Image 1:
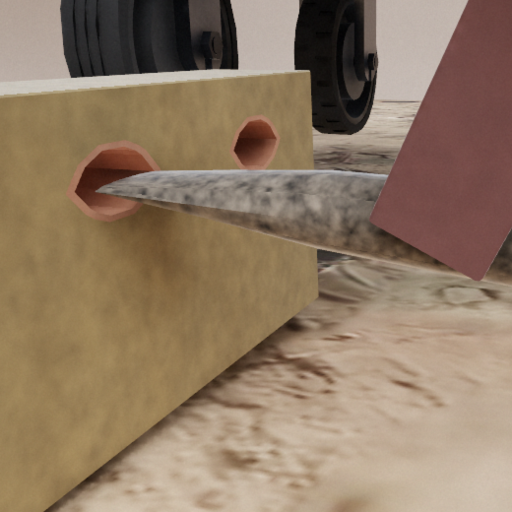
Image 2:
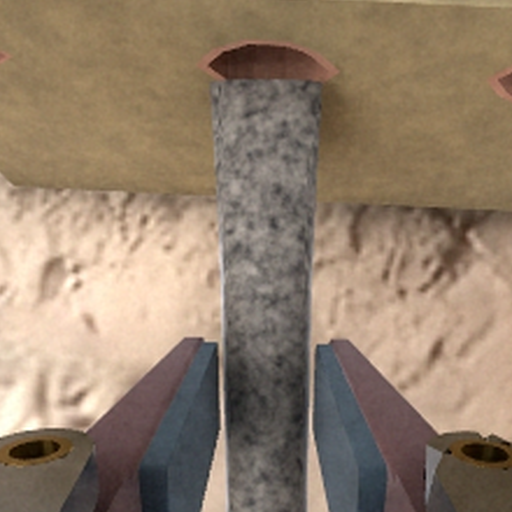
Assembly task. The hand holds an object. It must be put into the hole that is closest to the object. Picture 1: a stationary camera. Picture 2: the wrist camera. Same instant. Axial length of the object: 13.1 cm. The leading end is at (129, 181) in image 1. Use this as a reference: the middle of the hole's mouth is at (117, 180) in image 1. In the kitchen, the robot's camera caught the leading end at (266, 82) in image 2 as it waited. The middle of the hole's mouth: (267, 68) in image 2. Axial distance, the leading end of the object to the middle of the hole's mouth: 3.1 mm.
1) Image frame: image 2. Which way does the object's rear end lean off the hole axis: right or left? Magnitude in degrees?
3 degrees right

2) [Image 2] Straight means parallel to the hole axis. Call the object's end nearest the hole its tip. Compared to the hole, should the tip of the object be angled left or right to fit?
Right.

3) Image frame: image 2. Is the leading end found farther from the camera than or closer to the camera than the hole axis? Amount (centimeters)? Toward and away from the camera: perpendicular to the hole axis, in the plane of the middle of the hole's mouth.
0.0 cm

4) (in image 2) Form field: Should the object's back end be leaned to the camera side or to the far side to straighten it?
The back end should be leaned 5° to the camera side.

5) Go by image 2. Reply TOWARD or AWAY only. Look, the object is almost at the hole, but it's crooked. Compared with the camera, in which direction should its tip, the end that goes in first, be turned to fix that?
AWAY
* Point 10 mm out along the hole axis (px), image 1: (160, 183)
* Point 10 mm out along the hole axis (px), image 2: (265, 113)
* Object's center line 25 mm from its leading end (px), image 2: (266, 201)
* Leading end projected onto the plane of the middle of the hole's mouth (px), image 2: (266, 68)
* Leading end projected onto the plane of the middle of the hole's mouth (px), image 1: (116, 180)
